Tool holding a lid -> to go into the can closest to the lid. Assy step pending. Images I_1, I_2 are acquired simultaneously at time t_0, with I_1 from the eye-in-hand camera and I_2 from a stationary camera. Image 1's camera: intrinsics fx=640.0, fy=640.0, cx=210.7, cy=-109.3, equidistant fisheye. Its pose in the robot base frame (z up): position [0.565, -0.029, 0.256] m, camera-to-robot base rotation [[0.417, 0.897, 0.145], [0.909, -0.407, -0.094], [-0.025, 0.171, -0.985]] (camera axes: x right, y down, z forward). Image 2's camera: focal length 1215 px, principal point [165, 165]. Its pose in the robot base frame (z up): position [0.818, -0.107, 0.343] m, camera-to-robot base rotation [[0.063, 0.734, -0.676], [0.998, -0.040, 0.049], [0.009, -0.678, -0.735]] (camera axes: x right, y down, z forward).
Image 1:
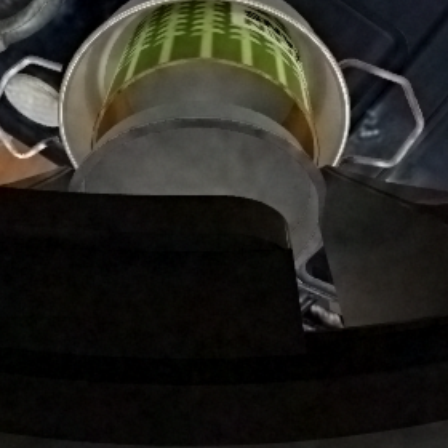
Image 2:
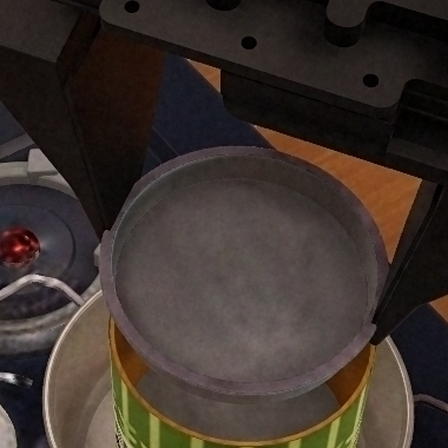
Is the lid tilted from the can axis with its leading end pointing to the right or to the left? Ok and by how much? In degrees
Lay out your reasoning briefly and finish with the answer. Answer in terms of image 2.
Leading end at [241, 286]
10 mm back along its center line: [244, 262]
If it were straight, that would be at [243, 258]
The difference has a component of 1.3 px to the right
At about 4.56 px/mm, that's 1.3 / 4.56 = 0.3 mm
Its rear end leans asin(0.3 / 10) = 2° that way, so its leading end points to the left
Answer: left, 2°
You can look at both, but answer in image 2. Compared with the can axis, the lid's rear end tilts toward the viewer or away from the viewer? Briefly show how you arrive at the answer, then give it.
Leading end at [241, 286]
10 mm back along its center line: [244, 262]
If it were straight, that would be at [243, 258]
The difference has a component of 3.8 px toward the viewer
At about 3.57 px/mm, that's 3.8 / 3.57 = 1.1 mm
Its rear end leans asin(1.1 / 10) = 6° that way, so its leading end points away from the viewer
Answer: toward
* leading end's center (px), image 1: [197, 192]
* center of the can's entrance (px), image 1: [204, 159]
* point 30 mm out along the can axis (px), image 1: [200, 227]
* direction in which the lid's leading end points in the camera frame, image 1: [-0.03, -0.26, 0.96]
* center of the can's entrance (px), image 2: [242, 327]
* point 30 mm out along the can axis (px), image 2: [249, 248]
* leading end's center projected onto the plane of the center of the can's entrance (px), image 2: [237, 326]
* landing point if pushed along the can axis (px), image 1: [200, 159]
